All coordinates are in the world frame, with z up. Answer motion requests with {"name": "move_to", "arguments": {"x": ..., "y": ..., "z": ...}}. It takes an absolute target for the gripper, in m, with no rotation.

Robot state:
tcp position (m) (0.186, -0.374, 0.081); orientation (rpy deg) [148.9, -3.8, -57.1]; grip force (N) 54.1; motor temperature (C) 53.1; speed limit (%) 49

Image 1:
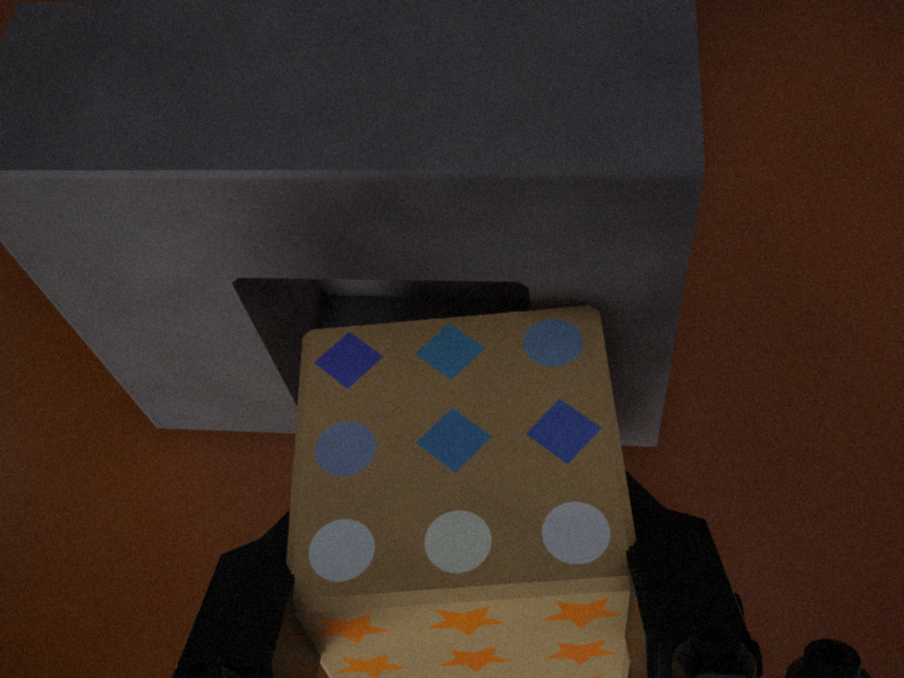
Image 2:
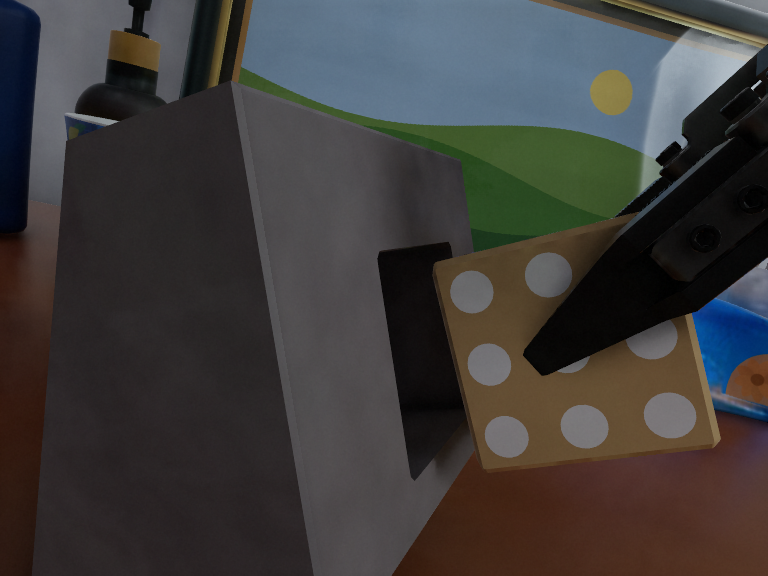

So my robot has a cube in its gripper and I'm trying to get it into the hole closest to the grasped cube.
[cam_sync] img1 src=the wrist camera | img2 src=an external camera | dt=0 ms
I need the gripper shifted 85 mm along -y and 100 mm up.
{"name": "move_to", "arguments": {"x": 0.186, "y": -0.459, "z": 0.181}}
